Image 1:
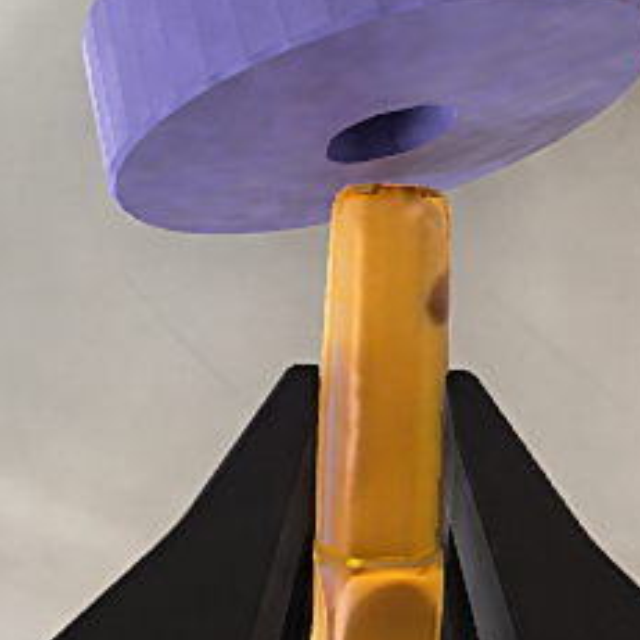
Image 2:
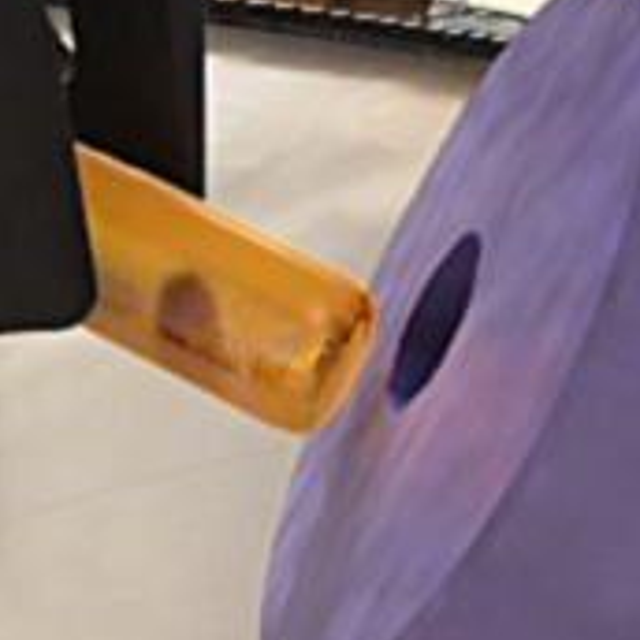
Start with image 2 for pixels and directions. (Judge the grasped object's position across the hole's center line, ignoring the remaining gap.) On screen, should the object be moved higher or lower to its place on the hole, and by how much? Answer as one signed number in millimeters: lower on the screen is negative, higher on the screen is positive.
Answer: +5.7 mm
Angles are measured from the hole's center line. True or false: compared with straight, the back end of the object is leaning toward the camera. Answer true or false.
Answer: false
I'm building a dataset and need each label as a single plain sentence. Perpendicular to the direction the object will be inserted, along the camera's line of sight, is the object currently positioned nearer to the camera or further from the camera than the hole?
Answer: It is positioned further from the camera.
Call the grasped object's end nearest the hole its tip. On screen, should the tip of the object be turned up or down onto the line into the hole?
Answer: up
